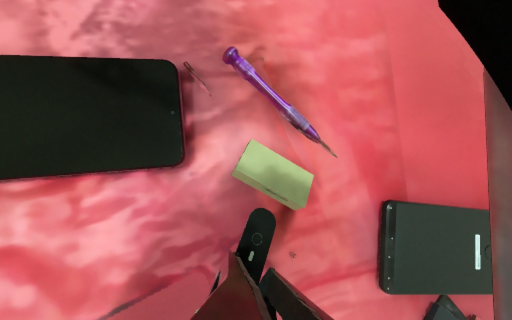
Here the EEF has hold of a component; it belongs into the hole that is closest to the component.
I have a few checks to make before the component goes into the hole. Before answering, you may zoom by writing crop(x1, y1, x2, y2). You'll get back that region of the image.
crop(220, 160, 340, 280)
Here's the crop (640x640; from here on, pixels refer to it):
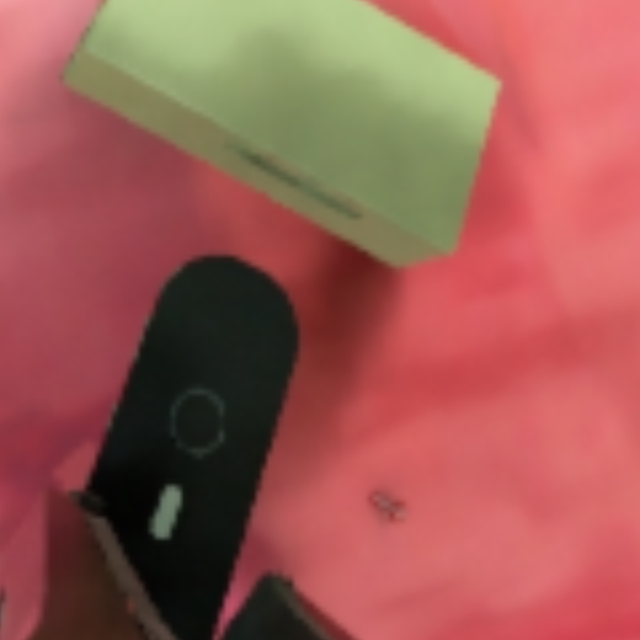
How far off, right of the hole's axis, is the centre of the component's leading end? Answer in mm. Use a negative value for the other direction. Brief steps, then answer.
Leading end at [248, 263], hole at [293, 181]
Gap along the axis ≈ 10.9 mm
Pushed straight in, it lands at [280, 180]
Its miss has a component of 12.9 px left
Scale that way ≈ 8.47 px/mm
Offset = 12.9 / 8.47 = 1.5 mm
Answer: -1.5
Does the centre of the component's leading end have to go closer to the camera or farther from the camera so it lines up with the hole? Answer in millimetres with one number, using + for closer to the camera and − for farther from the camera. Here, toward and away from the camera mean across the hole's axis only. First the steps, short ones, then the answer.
Leading end at [248, 263], hole at [293, 181]
Gap along the axis ≈ 10.9 mm
Pushed straight in, it lands at [280, 180]
Its miss has a component of 4.1 px farther from the camera
Scale that way ≈ 3.19 px/mm
Offset = 4.1 / 3.19 = 1.3 mm
Answer: 1.3
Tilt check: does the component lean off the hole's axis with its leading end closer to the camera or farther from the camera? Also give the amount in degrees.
2 degrees closer
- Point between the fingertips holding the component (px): [145, 591]
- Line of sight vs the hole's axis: 68 degrees
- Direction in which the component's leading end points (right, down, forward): [0.34, -0.81, 0.48]
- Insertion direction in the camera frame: [0.38, -0.78, 0.50]
